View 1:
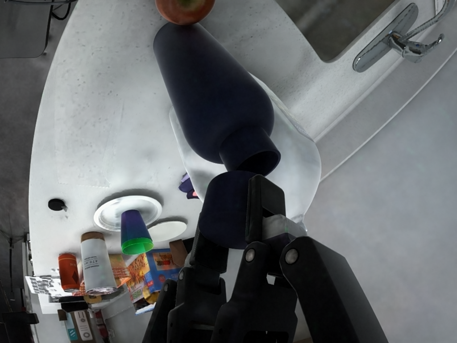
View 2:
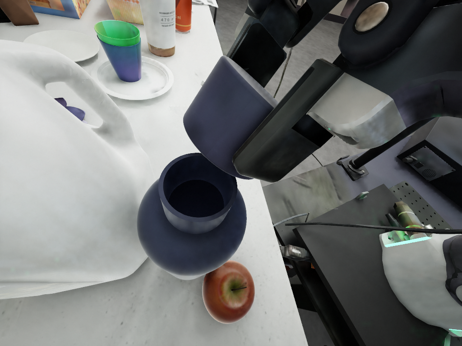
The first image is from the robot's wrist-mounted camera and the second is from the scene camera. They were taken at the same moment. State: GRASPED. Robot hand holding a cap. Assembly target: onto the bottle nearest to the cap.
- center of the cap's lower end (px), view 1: x=241, y=194
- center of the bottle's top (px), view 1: x=256, y=167
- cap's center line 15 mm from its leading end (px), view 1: x=238, y=214
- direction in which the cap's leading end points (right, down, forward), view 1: [0.13, -0.70, 0.70]
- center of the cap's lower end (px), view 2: x=223, y=144
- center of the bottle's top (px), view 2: x=199, y=183
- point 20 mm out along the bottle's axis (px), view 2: x=203, y=158
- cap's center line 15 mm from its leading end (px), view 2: x=245, y=119
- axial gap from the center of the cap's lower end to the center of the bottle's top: 13.3 mm
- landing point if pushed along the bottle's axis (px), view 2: x=219, y=160
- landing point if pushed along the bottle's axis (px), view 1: x=233, y=177
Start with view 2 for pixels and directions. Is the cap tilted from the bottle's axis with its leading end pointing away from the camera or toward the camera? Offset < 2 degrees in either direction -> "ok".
toward
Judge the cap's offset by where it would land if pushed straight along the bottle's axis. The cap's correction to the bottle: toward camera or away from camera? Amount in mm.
Toward camera, 15.4 mm.
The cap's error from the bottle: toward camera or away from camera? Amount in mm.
Away from camera, 15.4 mm.
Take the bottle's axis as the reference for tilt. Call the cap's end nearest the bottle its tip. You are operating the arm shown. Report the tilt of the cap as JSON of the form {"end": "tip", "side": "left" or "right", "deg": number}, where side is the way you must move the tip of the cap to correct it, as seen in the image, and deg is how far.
{"end": "tip", "side": "right", "deg": 24}
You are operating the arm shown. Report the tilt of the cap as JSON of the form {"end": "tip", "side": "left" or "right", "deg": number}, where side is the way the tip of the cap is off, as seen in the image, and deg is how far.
{"end": "tip", "side": "left", "deg": 24}
